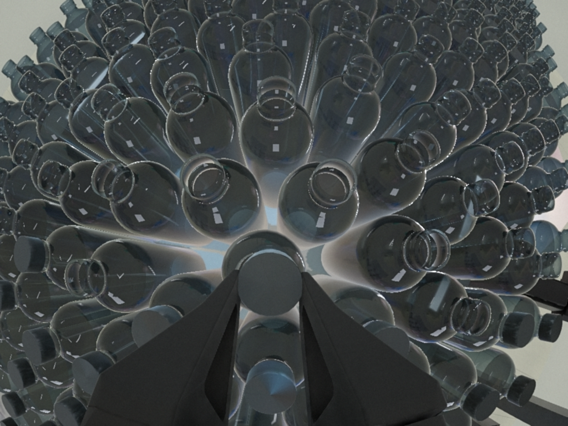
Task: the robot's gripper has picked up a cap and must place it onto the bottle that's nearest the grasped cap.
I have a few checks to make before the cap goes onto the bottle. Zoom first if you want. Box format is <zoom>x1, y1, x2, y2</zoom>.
<zoom>190, 220, 320, 350</zoom>
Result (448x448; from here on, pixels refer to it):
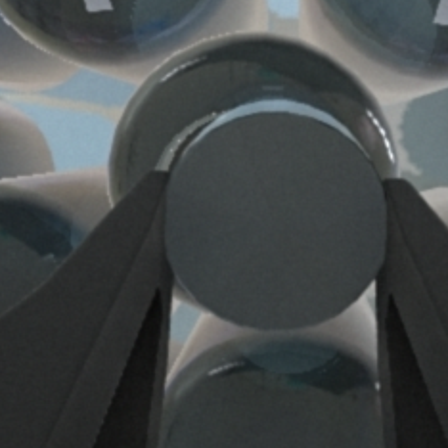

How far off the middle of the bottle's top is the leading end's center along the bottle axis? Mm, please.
Can't tell exactly from nearly end-on: about 3 to 17 mm. A side view would settle it.

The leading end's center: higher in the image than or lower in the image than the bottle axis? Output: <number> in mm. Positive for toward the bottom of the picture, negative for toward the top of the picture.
0
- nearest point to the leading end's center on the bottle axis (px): [231, 198]
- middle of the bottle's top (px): [233, 195]

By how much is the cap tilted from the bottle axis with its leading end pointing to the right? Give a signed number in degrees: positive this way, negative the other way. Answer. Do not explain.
-1

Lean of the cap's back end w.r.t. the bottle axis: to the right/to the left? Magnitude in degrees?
right, 1°

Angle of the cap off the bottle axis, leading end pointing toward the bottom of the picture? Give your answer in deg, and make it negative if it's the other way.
-7
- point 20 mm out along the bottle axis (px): [222, 206]
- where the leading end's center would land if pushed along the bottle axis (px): [276, 196]
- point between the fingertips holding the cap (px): [276, 211]
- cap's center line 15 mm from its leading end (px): [275, 222]
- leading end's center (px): [276, 199]
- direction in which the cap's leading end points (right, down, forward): [-0.05, 0.06, 1.00]
